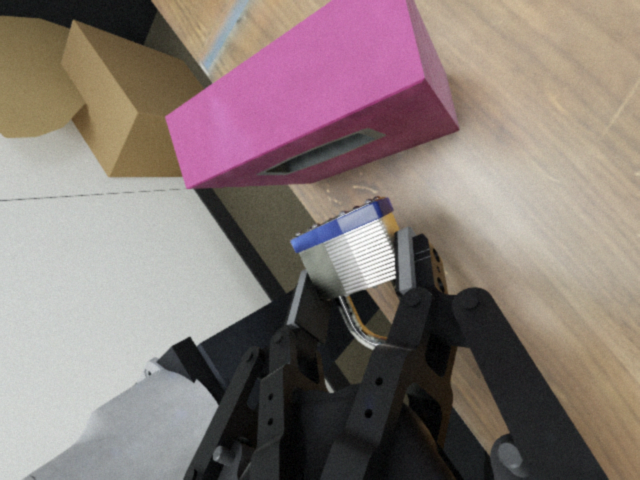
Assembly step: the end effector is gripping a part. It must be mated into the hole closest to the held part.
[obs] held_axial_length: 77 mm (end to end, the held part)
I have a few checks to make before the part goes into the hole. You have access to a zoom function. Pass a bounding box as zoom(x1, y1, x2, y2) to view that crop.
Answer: zoom(120, 50, 470, 400)
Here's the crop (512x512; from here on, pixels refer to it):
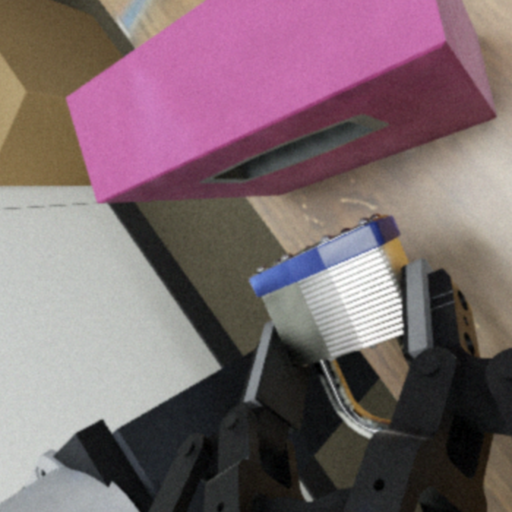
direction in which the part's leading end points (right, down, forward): [-0.41, -0.91, -0.02]
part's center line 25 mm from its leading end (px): (344, 306)
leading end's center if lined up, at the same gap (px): (314, 241)
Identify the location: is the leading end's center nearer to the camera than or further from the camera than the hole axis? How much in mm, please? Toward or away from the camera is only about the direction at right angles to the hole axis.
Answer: Hard to tell from this view: somewhere between 12 mm nearer and 1 mm nearer. A closer look or another angle would help.
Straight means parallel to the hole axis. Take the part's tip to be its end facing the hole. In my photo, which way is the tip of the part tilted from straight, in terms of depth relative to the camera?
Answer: Away from the camera
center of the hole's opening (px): (291, 154)
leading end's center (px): (315, 241)
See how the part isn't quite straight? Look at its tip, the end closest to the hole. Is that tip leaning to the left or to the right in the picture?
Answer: Left
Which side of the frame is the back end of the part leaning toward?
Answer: Right
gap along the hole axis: 32 mm
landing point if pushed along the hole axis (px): (291, 151)
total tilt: 8.8°
